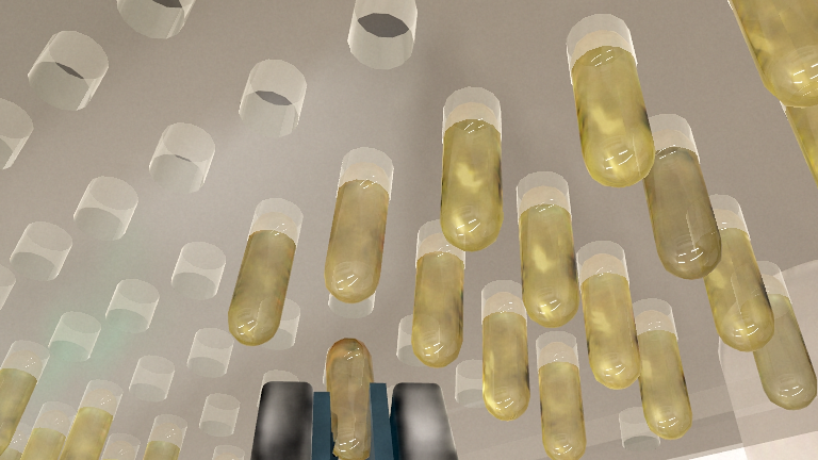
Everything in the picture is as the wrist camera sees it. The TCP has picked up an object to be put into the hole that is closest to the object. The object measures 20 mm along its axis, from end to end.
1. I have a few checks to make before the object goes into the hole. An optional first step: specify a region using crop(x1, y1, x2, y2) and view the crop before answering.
crop(170, 180, 450, 460)
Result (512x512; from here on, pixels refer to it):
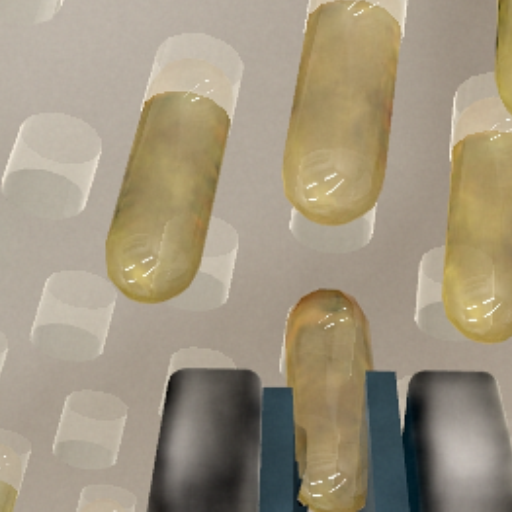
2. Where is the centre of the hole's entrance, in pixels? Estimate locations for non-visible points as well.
[331, 229]
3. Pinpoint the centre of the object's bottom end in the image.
[325, 302]
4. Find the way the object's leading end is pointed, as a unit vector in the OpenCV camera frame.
[-0.11, -0.52, 0.85]
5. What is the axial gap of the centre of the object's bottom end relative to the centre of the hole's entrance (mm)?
5.2
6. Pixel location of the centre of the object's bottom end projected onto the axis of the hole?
[322, 287]
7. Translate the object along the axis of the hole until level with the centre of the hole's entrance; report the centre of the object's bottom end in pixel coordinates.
[333, 245]
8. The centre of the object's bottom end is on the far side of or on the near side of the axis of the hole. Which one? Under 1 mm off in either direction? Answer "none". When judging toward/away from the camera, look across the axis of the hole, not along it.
Far side
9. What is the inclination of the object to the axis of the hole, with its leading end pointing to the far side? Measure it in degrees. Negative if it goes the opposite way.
+18
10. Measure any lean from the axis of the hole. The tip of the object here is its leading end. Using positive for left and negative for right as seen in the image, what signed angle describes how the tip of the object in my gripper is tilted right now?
7°
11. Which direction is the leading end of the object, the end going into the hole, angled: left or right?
left
